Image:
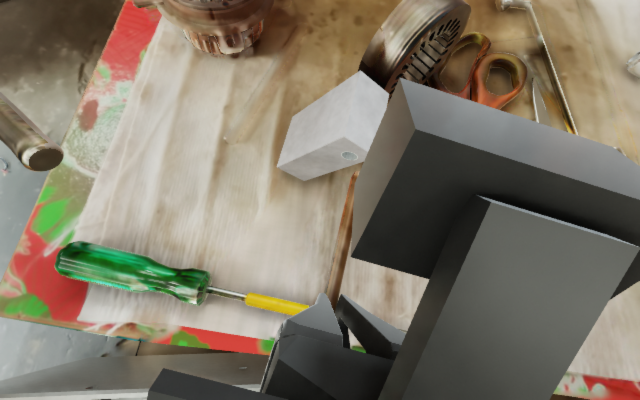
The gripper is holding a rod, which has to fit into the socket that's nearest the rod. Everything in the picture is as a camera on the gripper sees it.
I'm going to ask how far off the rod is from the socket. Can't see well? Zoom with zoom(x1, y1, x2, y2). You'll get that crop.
zoom(300, 120, 400, 220)
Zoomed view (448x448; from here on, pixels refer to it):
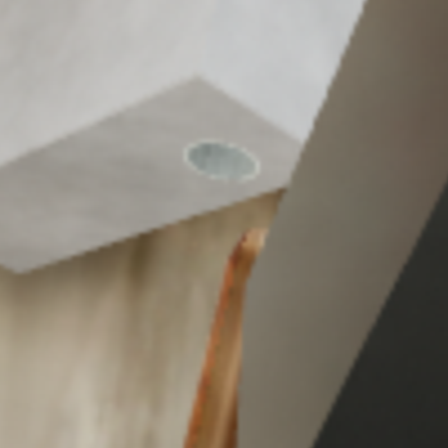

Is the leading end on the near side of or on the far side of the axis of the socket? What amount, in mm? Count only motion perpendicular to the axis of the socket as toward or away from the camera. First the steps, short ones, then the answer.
Leading end at [263, 239], socket at [221, 161]
Gap along the axis ≈ 12.1 mm
Pushed straight in, it lands at [278, 166]
Its miss has a component of 7.1 px to the near side
Scale that way ≈ 3.16 px/mm
Offset = 7.1 / 3.16 = 2.2 mm
Final answer: 2.2 mm to the near side

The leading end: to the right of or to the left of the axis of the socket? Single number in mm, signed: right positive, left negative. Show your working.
Leading end at [263, 239], socket at [221, 161]
Gap along the axis ≈ 12.1 mm
Pushed straight in, it lands at [278, 166]
Its miss has a component of 57.0 px right
Scale that way ≈ 6.72 px/mm
Offset = 57.0 / 6.72 = 8.5 mm
Final answer: 8.5
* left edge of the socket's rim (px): [186, 154]
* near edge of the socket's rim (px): [224, 144]
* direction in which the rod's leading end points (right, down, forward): [0.24, -0.92, 0.32]
